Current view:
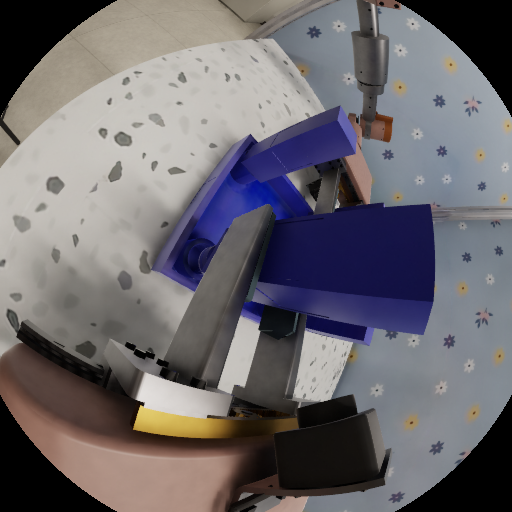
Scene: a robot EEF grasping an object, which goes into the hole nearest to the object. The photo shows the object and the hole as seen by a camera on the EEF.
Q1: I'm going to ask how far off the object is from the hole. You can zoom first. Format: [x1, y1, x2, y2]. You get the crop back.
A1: [140, 200, 290, 350]
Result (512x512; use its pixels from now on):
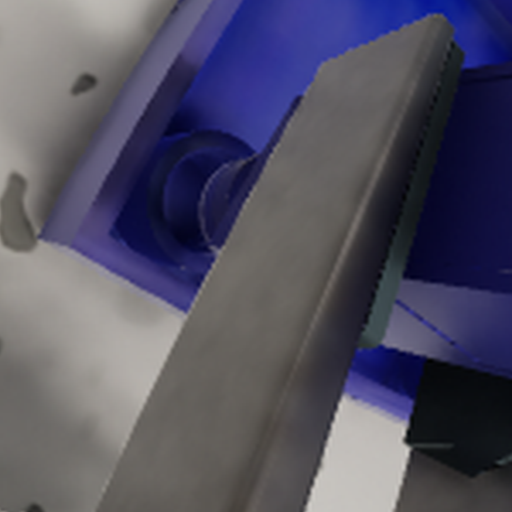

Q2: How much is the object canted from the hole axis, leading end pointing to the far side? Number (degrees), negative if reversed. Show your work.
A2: Leading end at (241, 211)
50 mm back along its center line: (411, 223)
If it were straight, that would be at (413, 219)
The difference has a component of 1.5 px to the near side
At about 4.94 px/mm, that's 1.5 / 4.94 = 0.3 mm
Its tail end leans asin(0.3 / 50) = 0° that way
Final answer: 0

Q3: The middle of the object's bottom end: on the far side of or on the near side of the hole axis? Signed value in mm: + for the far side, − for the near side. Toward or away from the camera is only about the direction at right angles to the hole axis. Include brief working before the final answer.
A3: Leading end at (241, 211), hole at (212, 201)
Gap along the axis ≈ 18.2 mm
Pushed straight in, it lands at (202, 209)
Its miss has a component of 10.2 px to the near side
Scale that way ≈ 3.9 px/mm
Offset = 10.2 / 3.9 = 2.6 mm
Final answer: -2.6

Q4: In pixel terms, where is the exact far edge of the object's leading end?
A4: (284, 212)

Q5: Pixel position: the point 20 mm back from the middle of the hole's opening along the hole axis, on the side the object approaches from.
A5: (257, 203)

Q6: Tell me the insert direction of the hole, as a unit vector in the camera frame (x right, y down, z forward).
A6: [-0.68, 0.00, 0.74]

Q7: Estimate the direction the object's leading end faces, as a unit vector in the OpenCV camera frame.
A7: [-0.67, -0.01, 0.74]

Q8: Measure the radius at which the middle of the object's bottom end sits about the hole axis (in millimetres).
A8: 3.2 mm
